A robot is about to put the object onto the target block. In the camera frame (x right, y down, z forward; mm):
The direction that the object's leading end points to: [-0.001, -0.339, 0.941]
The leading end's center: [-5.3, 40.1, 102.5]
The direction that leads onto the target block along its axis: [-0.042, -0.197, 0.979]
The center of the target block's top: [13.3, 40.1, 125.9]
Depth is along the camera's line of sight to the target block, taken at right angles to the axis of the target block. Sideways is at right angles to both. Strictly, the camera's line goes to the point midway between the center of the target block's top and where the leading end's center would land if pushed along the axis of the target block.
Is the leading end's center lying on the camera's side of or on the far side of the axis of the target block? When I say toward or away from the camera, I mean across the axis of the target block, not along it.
Camera's side
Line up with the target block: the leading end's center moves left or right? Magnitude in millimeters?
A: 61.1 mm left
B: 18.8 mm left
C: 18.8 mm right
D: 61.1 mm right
C
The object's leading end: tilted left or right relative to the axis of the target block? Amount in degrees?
3° right
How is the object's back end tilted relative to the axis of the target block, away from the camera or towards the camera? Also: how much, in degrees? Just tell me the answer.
8° away
